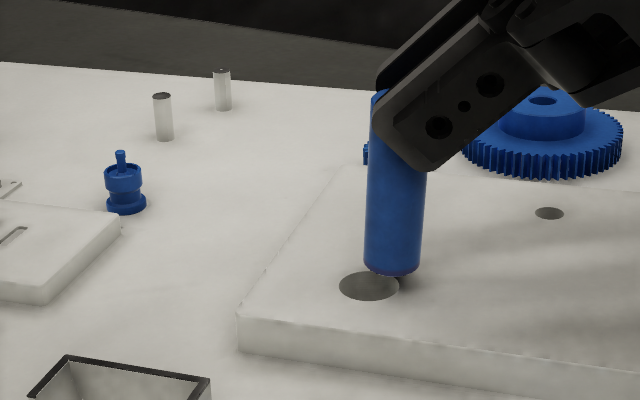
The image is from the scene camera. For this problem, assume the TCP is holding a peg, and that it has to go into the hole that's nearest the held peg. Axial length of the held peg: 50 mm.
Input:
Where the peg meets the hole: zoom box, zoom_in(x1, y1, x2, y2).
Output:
zoom_in(290, 100, 520, 330)
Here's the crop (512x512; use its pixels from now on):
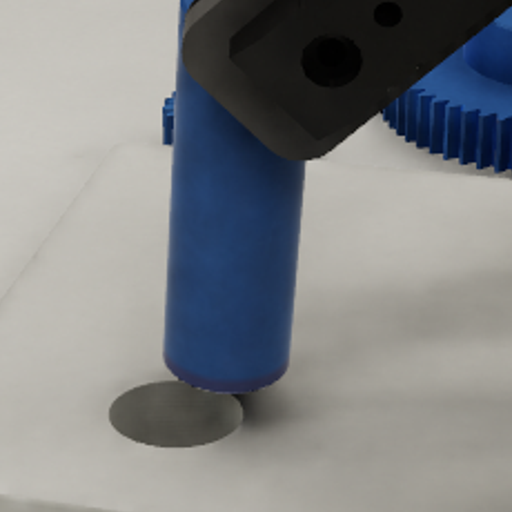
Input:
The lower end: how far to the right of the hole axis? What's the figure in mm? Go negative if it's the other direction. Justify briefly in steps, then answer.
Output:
Lower end at (225, 359), hole at (175, 412)
Gap along the axis ≈ 6.5 mm
Pushed straight in, it lands at (225, 404)
Its miss has a component of 50.1 px right
Scale that way ≈ 7.88 px/mm
Offset = 50.1 / 7.88 = 6.4 mm
So: +6.4
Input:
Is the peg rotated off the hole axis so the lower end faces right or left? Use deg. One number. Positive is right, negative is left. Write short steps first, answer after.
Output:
Lower end at (225, 359)
30 mm back along its center line: (239, 152)
If it were straight, that would be at (226, 141)
The difference has a component of 13.0 px right
At about 8.34 px/mm, that's 13.0 / 8.34 = 1.6 mm
Its upper end leans asin(1.6 / 30) = 3° that way, so its lower end points left
So: -3
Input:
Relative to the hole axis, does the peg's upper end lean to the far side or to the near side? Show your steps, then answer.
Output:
Lower end at (225, 359)
30 mm back along its center line: (239, 152)
If it were straight, that would be at (226, 141)
The difference has a component of 9.7 px to the near side
At about 3.35 px/mm, that's 9.7 / 3.35 = 2.9 mm
Its upper end leans asin(2.9 / 30) = 6° that way, so its lower end points to the far side
So: near side
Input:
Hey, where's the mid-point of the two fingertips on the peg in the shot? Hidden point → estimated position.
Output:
(284, 16)
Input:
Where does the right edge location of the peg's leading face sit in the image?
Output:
(289, 362)
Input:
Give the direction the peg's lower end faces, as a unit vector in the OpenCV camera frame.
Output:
[-0.02, 0.86, 0.52]
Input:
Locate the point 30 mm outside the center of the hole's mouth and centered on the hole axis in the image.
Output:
(173, 198)
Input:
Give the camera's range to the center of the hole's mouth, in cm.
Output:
29.6 cm
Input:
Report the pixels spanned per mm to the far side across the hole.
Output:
4.0
